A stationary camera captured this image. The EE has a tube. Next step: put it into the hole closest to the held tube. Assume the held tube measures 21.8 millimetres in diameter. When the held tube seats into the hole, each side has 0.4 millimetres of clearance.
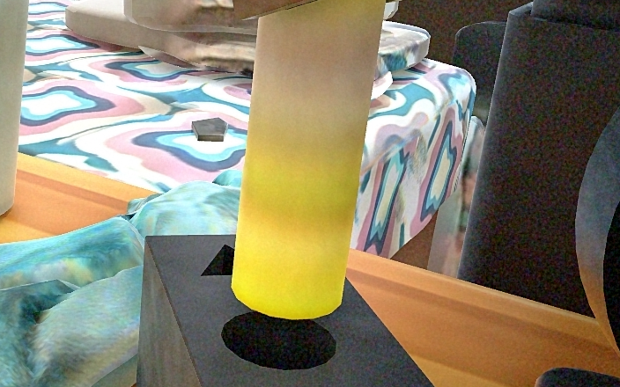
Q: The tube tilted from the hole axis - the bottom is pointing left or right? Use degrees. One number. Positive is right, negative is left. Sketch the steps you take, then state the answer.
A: Bottom at (286, 292)
50 mm back along its center line: (316, 47)
If it were straight, that would be at (317, 45)
The difference has a component of 0.0 px left
At about 5.6 px/mm, that's 0.0 / 5.6 = 0.0 mm
Its top leans asin(0.0 / 50) = 0° that way
Answer: 0
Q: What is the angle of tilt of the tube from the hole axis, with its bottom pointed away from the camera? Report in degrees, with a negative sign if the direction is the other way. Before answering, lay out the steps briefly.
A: If it were straight, the tube would be seen about 64° from end-on
It's seen about 62° from end-on
Its top leans 64 - 62 = 2° toward the camera, so its bottom points away from the camera
Answer: 2
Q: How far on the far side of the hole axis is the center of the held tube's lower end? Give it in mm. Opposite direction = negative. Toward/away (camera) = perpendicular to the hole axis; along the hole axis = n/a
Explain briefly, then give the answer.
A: Bottom at (286, 292), hole at (278, 338)
Gap along the axis ≈ 7.9 mm
Pushed straight in, it lands at (281, 326)
Its miss has a component of 12.2 px away from the camera
Scale that way ≈ 2.43 px/mm
Offset = 12.2 / 2.43 = 5.0 mm
Answer: 5.0
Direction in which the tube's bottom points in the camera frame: [-0.07, 0.93, 0.37]
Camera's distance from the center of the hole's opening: 17.8 cm
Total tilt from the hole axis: 2°
